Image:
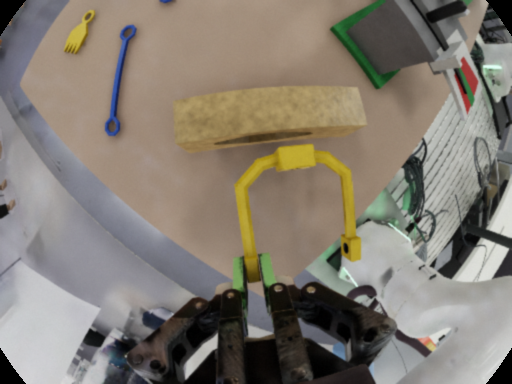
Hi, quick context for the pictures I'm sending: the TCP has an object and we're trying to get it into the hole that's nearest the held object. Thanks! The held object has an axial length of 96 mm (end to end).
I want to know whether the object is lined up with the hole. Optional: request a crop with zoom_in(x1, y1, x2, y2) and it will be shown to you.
zoom_in(110, 60, 400, 350)
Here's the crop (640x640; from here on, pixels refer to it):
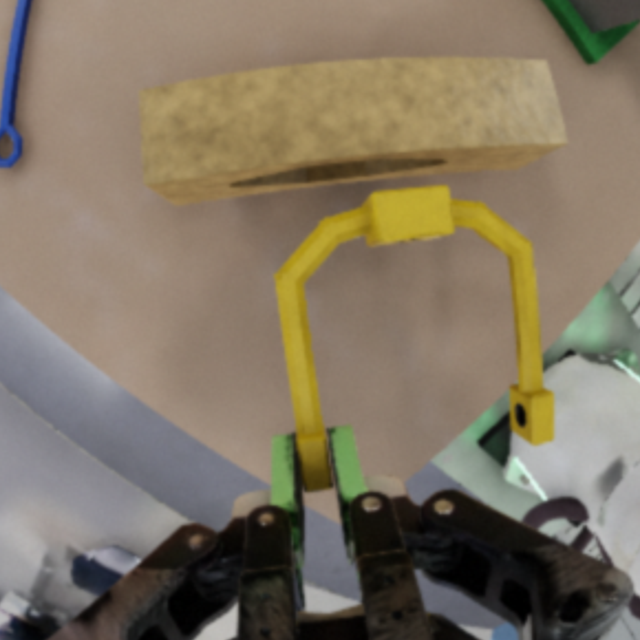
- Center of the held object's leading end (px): (402, 194)
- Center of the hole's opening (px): (341, 171)
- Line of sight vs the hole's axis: 77°
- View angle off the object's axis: 82°
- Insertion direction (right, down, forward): [-0.13, -0.99, -0.02]
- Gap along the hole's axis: 14 mm
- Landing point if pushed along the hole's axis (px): (396, 155)
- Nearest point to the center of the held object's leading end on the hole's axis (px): (346, 207)
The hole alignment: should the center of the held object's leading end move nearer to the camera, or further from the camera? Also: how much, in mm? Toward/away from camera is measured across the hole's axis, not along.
Unclear from this view: probably between 9 mm further and 24 mm further. I'd look again from closer, or from another side.
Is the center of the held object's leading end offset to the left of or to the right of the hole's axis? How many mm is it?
Right, 21 mm
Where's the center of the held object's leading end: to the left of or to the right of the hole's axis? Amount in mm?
Right, 21 mm
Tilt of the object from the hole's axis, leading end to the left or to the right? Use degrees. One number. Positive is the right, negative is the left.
0
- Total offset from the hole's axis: 24 mm
